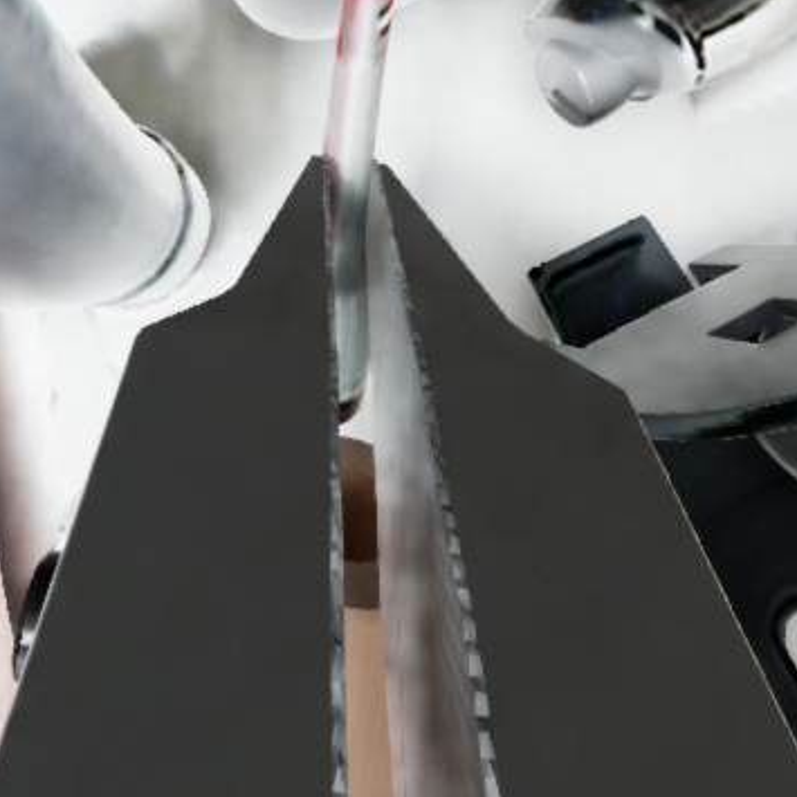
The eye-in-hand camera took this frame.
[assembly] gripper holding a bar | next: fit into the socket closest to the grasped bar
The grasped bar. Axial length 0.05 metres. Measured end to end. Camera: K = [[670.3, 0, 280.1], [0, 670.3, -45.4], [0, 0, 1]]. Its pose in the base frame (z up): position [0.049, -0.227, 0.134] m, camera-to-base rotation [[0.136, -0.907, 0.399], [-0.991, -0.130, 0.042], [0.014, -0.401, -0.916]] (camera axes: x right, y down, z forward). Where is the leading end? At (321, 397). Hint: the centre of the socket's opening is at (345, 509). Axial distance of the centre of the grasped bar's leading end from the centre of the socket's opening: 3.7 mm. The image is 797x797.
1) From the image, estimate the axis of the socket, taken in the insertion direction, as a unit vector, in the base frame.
[-0.89, 0.00, -0.45]

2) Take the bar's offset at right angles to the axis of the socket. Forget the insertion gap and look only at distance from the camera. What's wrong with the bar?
Too far from the camera.

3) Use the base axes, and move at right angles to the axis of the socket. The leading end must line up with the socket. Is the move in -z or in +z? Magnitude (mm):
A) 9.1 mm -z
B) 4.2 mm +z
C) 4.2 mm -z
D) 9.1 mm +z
D

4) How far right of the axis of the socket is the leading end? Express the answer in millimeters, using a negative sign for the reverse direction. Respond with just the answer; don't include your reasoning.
-4.2

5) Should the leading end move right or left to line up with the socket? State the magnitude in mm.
4.2 mm right

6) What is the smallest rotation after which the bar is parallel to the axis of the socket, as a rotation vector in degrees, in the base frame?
[0, 4, 0]

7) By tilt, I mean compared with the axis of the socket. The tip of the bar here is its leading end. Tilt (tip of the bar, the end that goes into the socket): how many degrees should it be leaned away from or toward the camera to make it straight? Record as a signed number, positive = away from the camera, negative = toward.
-4°

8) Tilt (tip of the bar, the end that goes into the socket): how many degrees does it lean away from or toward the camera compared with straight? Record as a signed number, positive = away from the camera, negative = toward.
4°
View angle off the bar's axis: 50 deg
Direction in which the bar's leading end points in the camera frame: [-0.11, 0.99, 0.13]
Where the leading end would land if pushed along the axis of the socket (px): (317, 427)
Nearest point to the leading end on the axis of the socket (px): (350, 474)
